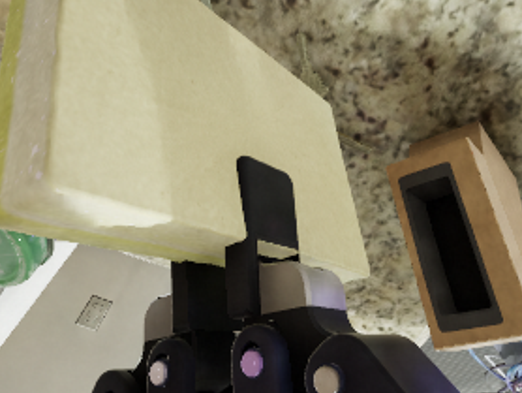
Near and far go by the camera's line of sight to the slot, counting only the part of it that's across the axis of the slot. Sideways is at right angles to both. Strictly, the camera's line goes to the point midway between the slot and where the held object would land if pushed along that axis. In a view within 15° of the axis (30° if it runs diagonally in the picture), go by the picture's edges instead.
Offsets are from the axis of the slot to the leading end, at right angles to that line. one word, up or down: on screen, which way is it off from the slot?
down

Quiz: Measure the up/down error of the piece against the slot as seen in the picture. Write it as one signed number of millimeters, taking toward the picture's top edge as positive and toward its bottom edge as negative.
-4.1 mm

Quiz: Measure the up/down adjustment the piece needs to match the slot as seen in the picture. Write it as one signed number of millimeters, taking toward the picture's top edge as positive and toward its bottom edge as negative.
+4.1 mm

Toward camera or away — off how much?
6.8 mm away from the camera.

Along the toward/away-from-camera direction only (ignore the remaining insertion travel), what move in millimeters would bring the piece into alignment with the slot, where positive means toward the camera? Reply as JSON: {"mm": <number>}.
{"mm": 6.8}
